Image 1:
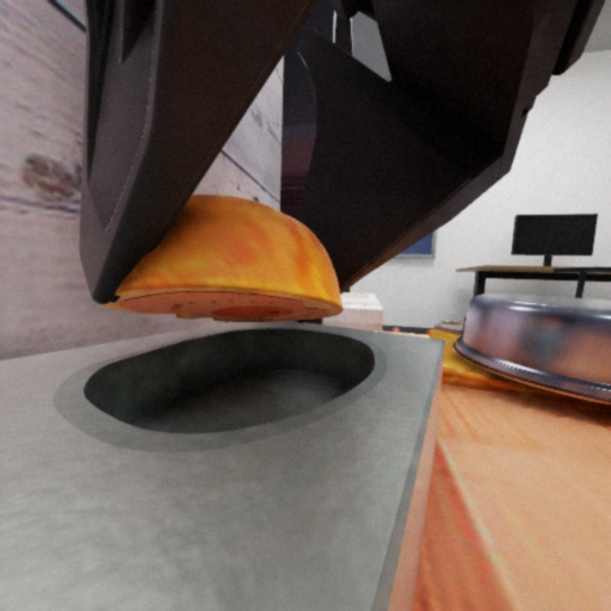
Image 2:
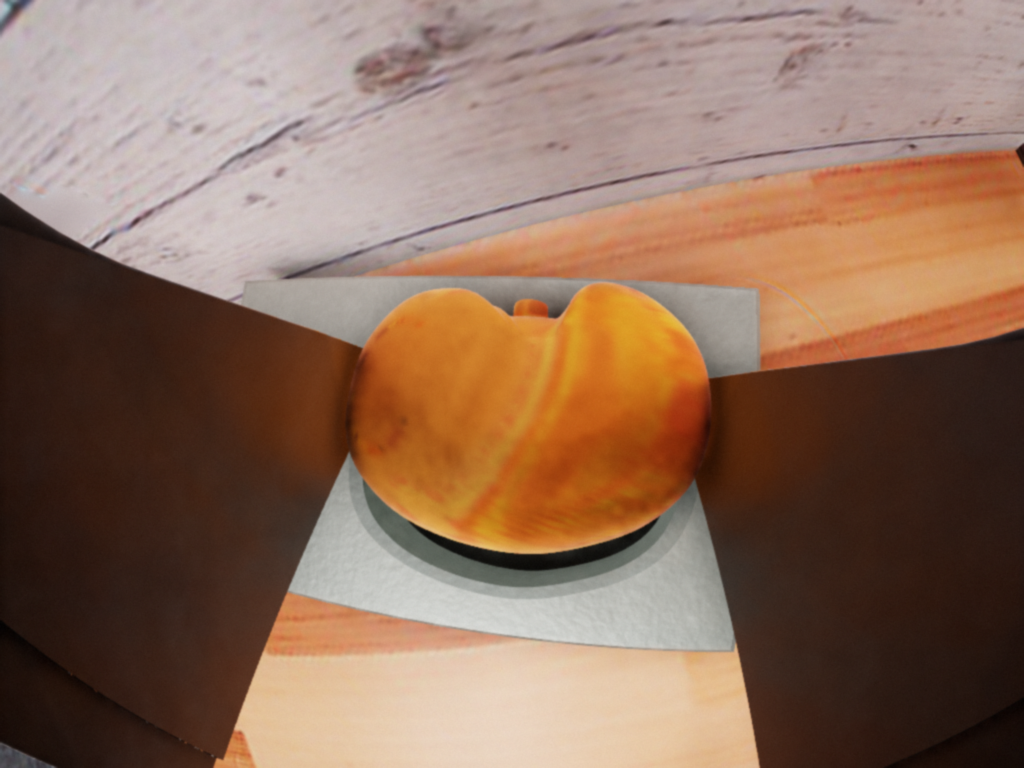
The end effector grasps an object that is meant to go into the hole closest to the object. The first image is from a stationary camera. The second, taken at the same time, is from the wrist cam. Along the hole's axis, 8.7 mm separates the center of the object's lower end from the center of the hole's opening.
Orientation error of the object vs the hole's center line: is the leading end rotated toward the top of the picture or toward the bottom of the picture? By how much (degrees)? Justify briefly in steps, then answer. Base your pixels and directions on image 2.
Leading end at (528, 423)
20 mm back along its center line: (534, 395)
If it were straight, that would be at (508, 417)
The difference has a component of 21.8 px toward the top of the picture
At about 6.72 px/mm, that's 21.8 / 6.72 = 3.2 mm
Its tail end leans asin(3.2 / 20) = 9° that way, so its leading end points toward the bottom of the picture
So: Down, 9 degrees

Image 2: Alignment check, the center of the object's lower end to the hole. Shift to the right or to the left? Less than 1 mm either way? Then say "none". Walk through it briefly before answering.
Leading end at (528, 423), hole at (515, 463)
Gap along the axis ≈ 8.7 mm
Pushed straight in, it lands at (534, 425)
Its miss has a component of 19.3 px to the right
Scale that way ≈ 4.89 px/mm
Offset = 19.3 / 4.89 = 3.9 mm
So: Left

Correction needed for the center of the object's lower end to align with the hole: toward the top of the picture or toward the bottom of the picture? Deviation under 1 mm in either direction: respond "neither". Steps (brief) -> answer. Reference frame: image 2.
Leading end at (528, 423), hole at (515, 463)
Gap along the axis ≈ 8.7 mm
Pushed straight in, it lands at (534, 425)
Its miss has a component of 38.0 px toward the top of the picture
Scale that way ≈ 4.94 px/mm
Offset = 38.0 / 4.94 = 7.7 mm
So: Down

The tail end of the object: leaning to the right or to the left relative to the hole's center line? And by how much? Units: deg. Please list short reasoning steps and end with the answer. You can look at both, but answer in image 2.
Leading end at (528, 423)
20 mm back along its center line: (534, 395)
If it were straight, that would be at (508, 417)
The difference has a component of 25.2 px to the right
At about 6.66 px/mm, that's 25.2 / 6.66 = 3.8 mm
Its tail end leans asin(3.8 / 20) = 11° that way, so its leading end points to the left
So: Right, 11 degrees

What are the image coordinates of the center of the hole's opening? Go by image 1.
(263, 354)

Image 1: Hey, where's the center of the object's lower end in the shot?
(247, 313)

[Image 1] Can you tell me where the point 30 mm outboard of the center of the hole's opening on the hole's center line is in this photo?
(265, 226)

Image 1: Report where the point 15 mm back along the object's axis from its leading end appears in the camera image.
(247, 258)

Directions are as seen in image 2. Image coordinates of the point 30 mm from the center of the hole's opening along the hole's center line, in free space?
(480, 469)

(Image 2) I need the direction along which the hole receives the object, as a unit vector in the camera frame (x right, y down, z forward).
[0.18, 0.12, 0.98]

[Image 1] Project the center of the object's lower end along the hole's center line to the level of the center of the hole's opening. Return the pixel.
(246, 346)
